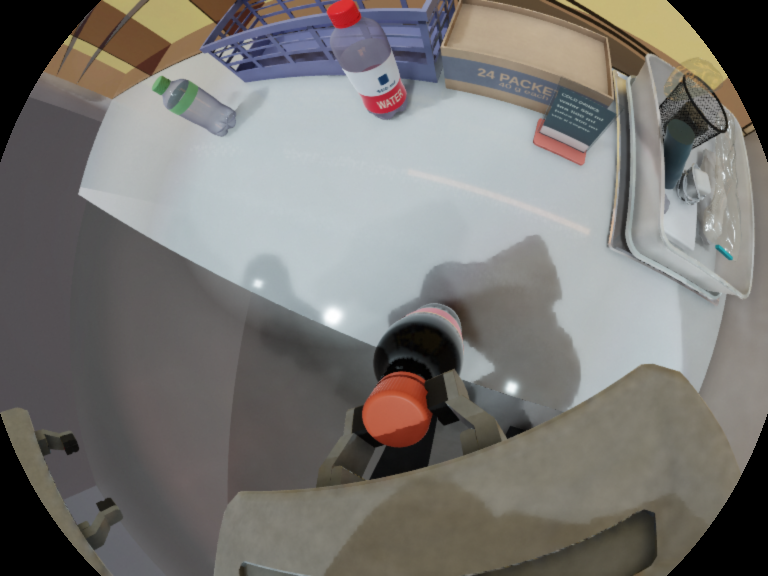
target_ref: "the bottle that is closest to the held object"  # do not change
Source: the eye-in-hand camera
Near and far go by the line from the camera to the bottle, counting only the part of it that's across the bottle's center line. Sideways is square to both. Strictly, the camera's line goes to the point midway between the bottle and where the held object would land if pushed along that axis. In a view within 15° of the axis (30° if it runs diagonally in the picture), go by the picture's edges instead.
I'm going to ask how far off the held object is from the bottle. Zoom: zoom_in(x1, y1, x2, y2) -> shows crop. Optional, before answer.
zoom_in(330, 350, 440, 460)
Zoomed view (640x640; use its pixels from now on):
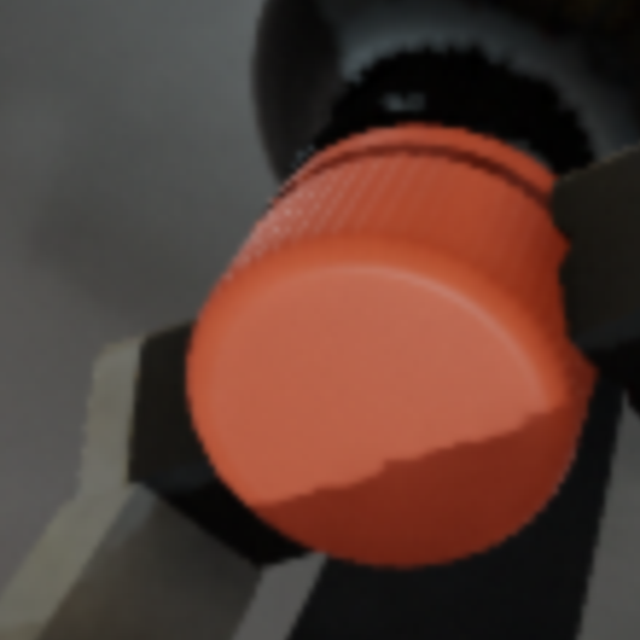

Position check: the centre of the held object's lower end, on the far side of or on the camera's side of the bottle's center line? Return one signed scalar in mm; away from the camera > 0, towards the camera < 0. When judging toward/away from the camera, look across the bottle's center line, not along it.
+3

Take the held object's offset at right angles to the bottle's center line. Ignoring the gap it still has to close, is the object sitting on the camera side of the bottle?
No

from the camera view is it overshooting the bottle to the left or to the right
to the right

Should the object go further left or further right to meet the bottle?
left

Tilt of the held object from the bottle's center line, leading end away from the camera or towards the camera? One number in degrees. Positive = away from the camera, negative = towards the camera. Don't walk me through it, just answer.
-3

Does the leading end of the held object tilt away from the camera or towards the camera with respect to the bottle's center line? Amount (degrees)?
3° towards

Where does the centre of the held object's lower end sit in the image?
(431,290)

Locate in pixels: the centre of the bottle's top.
(418,243)

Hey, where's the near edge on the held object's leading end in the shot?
(507,143)

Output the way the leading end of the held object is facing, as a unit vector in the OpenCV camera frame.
[0.27, -0.07, 0.96]

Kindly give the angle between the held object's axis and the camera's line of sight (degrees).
29

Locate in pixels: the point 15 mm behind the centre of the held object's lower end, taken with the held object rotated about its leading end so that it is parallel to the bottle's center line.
(394,366)
